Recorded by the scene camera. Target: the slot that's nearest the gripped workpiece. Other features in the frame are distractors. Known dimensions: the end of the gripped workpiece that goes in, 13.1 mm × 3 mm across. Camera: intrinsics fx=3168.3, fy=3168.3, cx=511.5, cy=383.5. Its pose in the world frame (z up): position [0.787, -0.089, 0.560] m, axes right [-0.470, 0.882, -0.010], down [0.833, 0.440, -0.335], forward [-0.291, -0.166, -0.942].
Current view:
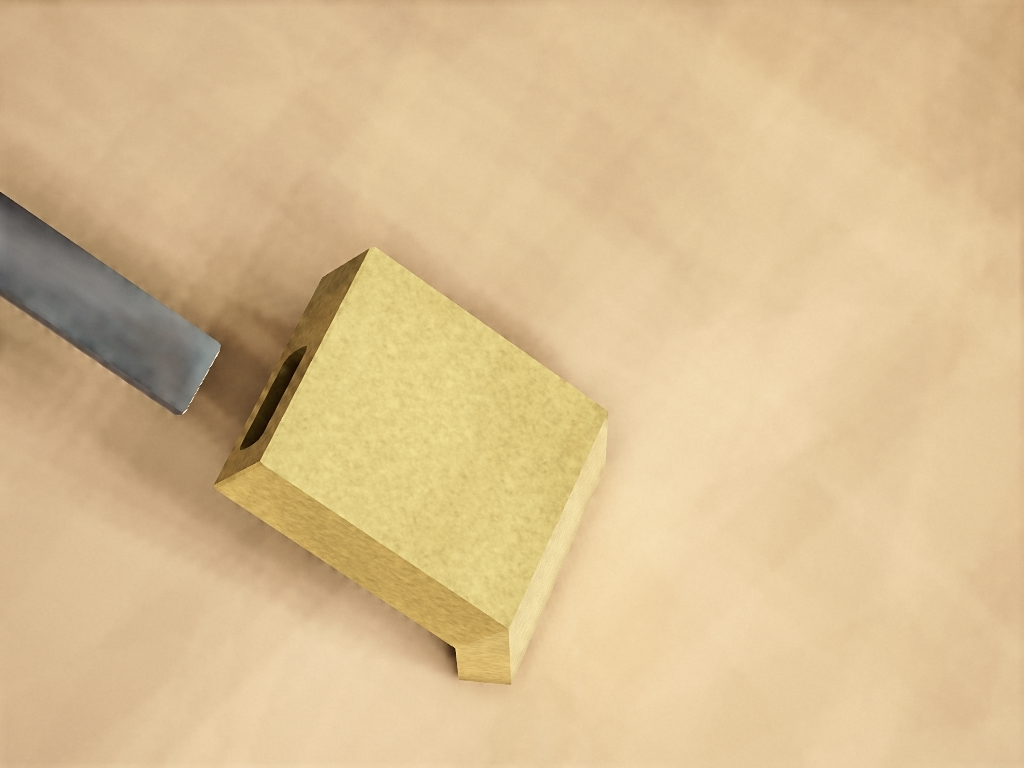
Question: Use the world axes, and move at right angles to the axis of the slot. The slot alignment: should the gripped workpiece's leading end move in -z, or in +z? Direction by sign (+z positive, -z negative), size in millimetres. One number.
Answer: 8.7

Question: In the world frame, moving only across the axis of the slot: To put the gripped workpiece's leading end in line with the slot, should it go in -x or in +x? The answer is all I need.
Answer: -x

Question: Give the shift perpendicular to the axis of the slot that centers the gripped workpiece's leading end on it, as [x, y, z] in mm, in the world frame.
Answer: [-1.5, 4.7, 8.7]

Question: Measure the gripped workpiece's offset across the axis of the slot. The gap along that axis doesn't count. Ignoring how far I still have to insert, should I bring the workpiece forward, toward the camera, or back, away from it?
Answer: I should bring it forward.

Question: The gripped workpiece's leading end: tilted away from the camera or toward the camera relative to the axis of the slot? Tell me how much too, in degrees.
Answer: 0°

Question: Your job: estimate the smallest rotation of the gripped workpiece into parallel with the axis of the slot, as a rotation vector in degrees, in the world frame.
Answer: [0, 0, 0]

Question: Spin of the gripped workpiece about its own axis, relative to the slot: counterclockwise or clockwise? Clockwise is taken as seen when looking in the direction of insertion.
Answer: clockwise

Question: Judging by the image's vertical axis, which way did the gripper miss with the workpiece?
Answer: Down

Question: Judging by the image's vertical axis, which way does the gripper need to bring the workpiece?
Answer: Up
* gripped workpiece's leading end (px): (201, 381)
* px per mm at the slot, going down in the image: 6.9
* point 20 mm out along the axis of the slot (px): (160, 321)
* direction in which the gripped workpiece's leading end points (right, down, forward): [0.78, 0.55, 0.31]

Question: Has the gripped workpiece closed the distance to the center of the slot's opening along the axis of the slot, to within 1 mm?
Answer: no
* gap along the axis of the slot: 8.0 mm
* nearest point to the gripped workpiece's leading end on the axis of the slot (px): (228, 367)
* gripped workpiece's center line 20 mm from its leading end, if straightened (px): (89, 306)
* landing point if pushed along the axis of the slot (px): (245, 411)
